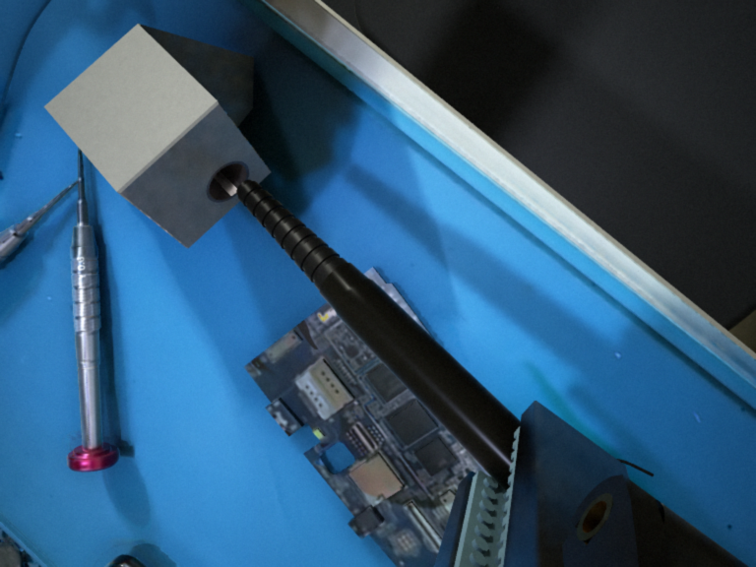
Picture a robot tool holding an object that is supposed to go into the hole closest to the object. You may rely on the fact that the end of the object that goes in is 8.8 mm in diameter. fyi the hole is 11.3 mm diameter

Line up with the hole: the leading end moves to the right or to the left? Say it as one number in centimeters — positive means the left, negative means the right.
0.20
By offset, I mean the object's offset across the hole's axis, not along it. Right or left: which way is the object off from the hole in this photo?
It's off to the right.
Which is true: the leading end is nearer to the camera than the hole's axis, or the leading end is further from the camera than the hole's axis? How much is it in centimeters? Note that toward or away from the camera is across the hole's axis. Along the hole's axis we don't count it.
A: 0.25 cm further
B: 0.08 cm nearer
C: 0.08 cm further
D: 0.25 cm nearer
A
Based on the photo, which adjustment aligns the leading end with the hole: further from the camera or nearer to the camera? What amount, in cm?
Nearer, 0.25 cm
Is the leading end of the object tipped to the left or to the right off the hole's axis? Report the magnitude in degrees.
Left, 1°
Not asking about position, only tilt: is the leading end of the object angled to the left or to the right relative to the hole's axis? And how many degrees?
Left, 1°
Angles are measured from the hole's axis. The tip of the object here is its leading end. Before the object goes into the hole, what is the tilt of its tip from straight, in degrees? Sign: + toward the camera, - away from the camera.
+4°
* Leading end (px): (244, 187)
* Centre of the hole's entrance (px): (228, 182)
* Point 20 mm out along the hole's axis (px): (274, 230)
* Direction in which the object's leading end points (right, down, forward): [-0.68, -0.66, 0.33]
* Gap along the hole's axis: 0.27 cm
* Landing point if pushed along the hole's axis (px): (238, 180)
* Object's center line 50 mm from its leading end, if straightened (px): (370, 316)
